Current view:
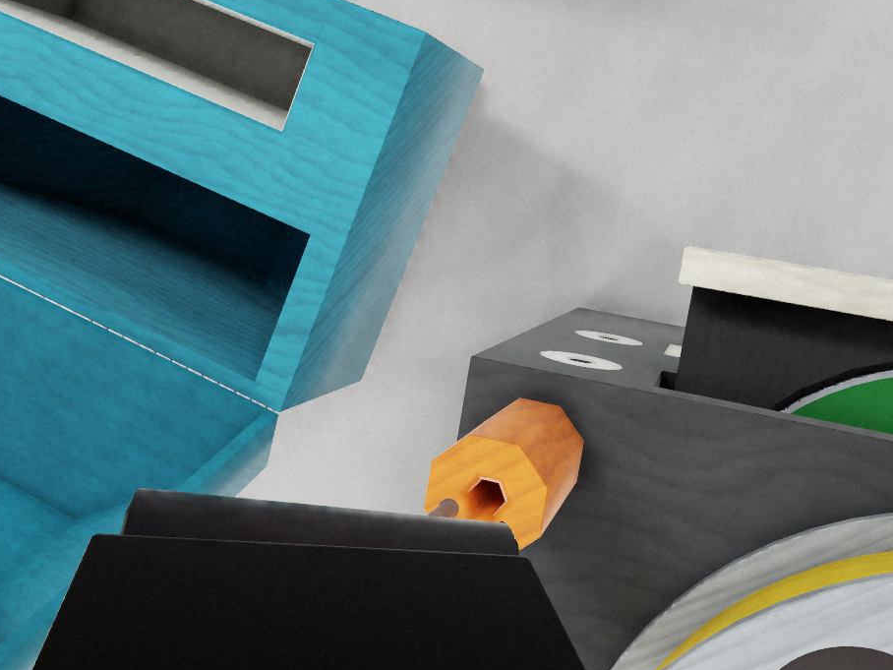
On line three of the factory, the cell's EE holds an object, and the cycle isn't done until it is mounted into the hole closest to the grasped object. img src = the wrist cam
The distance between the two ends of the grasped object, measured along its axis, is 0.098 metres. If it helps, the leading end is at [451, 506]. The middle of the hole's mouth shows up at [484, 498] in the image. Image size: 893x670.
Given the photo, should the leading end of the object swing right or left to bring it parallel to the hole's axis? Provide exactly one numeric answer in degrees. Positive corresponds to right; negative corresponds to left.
-3
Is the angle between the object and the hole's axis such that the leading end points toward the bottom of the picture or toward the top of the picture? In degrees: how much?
up, 1 degree
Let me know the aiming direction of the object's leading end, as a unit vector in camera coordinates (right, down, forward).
[0.31, -0.08, 0.95]
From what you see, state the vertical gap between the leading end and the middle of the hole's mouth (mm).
7 mm
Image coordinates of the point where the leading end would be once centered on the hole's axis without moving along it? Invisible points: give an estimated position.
[475, 508]
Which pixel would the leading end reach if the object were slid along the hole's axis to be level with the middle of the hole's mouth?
[462, 496]
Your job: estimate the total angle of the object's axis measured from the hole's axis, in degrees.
3 degrees
